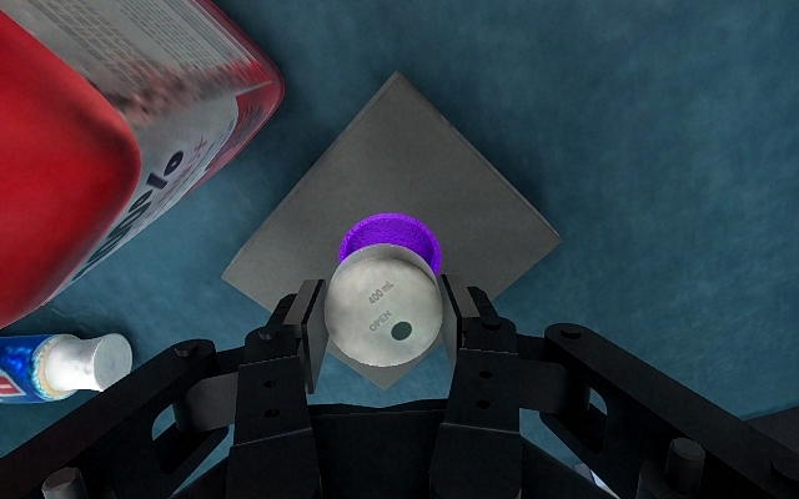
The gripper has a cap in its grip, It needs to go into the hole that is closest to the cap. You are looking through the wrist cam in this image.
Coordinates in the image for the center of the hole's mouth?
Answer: (389, 260)

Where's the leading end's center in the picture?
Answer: (384, 295)

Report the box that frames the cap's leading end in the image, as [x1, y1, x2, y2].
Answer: [329, 243, 438, 344]

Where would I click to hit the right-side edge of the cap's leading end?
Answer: (438, 295)

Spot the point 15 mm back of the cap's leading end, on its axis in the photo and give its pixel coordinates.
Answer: (383, 312)

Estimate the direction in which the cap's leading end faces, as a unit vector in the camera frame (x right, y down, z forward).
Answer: [-0.03, -0.28, 0.96]

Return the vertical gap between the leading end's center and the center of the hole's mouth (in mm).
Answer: 43.0 mm

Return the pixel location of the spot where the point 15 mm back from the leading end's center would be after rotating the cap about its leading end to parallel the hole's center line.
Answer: (383, 318)

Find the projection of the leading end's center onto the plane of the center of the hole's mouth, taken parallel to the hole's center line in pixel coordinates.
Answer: (384, 245)

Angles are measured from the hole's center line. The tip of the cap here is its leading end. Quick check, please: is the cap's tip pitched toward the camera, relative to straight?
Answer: No

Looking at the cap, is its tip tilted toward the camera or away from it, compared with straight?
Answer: away

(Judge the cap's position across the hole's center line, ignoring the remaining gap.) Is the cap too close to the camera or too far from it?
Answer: Too close
